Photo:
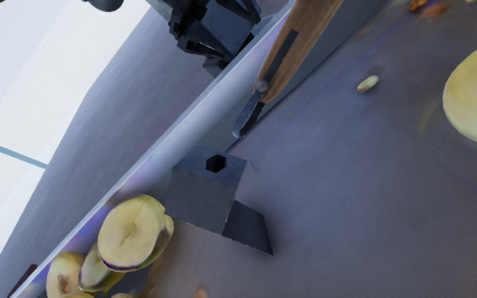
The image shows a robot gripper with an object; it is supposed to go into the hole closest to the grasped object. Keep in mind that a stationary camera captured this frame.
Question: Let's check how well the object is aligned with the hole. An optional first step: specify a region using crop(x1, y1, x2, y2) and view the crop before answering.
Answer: crop(150, 0, 380, 230)
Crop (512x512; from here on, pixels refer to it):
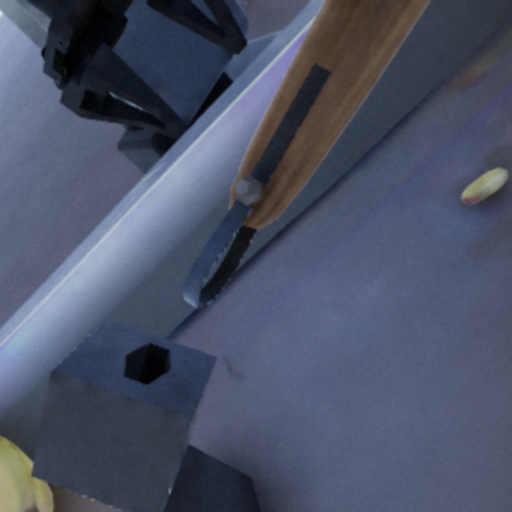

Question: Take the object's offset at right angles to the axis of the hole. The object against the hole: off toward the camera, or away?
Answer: toward the camera

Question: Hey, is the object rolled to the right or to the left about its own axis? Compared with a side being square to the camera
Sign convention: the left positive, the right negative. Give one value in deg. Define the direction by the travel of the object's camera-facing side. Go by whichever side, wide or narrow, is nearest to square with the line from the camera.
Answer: 17

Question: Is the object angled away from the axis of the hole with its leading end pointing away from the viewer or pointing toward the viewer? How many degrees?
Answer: 5° toward

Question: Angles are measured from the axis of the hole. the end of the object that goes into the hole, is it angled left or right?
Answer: left

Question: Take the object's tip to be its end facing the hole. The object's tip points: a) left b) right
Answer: a
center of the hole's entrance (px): (148, 362)
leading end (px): (193, 304)
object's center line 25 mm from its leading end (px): (247, 215)
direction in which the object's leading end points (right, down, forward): [-0.50, 0.82, 0.28]
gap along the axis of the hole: 22 mm
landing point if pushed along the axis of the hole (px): (171, 379)
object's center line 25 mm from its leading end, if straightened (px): (222, 205)
